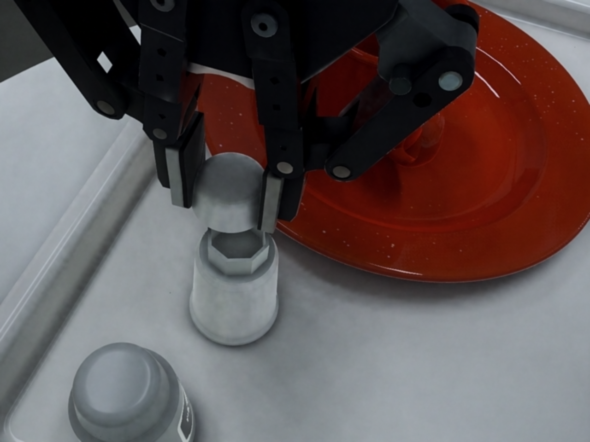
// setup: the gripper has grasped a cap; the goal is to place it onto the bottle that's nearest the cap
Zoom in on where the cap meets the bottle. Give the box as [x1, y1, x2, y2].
[140, 120, 330, 310]
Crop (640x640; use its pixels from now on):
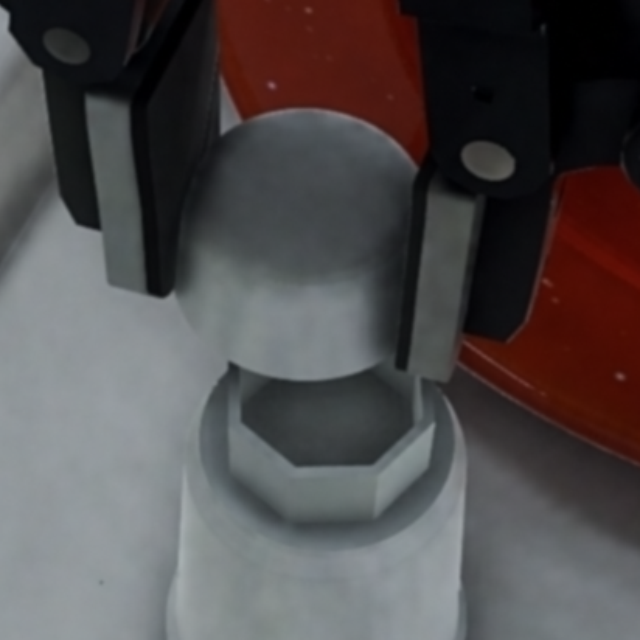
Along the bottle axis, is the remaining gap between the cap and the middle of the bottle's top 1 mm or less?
No
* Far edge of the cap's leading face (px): (310, 168)
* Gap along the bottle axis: 4.5 mm
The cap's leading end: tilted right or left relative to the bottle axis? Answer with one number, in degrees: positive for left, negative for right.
0.0
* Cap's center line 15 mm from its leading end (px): (307, 194)
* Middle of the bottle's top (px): (330, 387)
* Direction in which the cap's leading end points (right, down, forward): [-0.12, 0.56, 0.82]
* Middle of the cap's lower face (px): (305, 270)
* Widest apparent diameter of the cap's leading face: 263 px
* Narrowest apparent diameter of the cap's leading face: 211 px
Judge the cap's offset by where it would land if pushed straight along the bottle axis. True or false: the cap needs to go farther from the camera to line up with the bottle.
False
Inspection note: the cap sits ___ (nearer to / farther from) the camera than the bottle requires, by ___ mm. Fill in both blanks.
Farther from, 14.0 mm
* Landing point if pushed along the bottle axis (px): (304, 291)
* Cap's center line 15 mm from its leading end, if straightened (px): (307, 195)
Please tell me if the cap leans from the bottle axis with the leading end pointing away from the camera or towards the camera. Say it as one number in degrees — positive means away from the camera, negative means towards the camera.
-0.4
